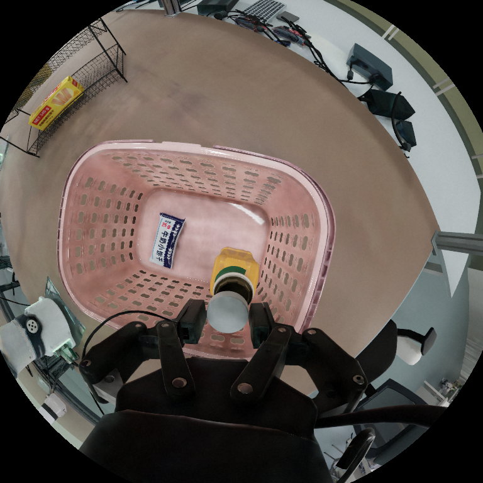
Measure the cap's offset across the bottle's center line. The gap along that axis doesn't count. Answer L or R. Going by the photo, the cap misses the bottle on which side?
L
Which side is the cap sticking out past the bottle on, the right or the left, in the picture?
left
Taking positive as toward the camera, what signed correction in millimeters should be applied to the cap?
+11.9 mm
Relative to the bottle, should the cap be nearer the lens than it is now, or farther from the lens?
Nearer
